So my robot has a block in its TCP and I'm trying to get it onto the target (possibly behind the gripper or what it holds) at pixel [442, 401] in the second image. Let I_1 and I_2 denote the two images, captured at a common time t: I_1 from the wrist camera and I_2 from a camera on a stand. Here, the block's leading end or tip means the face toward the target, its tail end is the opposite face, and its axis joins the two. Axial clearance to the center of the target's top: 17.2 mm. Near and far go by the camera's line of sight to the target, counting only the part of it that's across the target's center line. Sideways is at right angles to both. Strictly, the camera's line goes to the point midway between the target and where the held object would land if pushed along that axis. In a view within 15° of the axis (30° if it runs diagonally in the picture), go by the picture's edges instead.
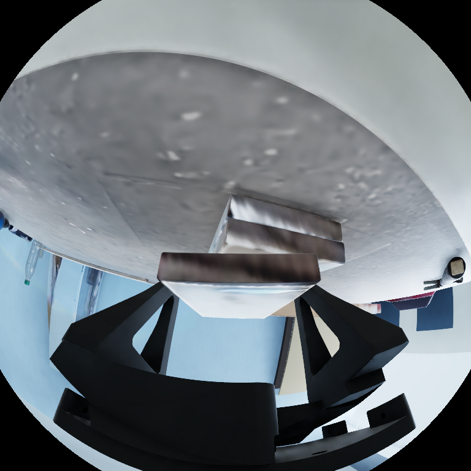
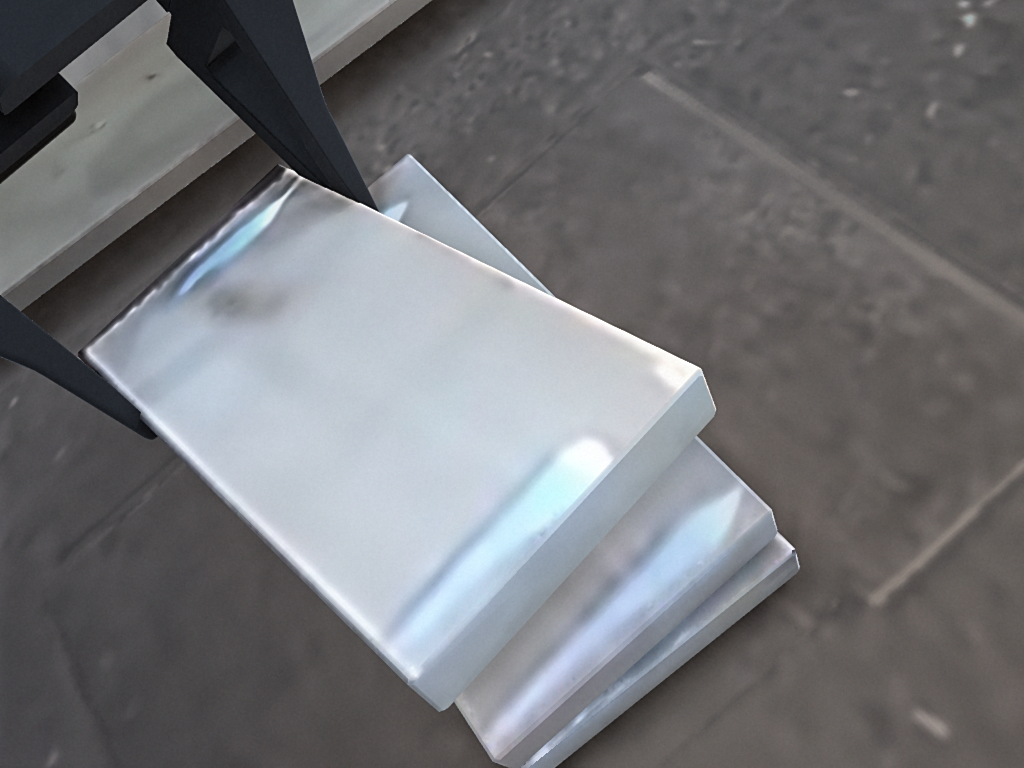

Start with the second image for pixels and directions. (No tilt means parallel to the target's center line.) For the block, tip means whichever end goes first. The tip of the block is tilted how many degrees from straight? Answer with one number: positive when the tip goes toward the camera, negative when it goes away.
+10°

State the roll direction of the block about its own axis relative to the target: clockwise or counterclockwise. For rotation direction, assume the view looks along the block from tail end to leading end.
Counterclockwise

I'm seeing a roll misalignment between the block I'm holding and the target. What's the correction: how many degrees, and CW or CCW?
12° CW
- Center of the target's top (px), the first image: [251, 275]
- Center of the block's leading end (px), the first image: [235, 292]
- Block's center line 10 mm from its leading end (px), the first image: [234, 303]
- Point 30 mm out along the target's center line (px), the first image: [247, 308]
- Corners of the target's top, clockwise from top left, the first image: [221, 241], [346, 264], [261, 287], [203, 278]
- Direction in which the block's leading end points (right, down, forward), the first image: [0.02, -0.86, 0.52]
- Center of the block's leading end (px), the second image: [358, 394]
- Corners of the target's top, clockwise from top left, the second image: [200, 320], [409, 150], [780, 515], [492, 763]
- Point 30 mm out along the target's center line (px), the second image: [392, 343]
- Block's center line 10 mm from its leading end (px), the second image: [337, 368]
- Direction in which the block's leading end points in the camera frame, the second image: [0.36, 0.59, 0.72]
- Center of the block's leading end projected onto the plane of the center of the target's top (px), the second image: [389, 424]
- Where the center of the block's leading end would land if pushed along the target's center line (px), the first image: [237, 272]
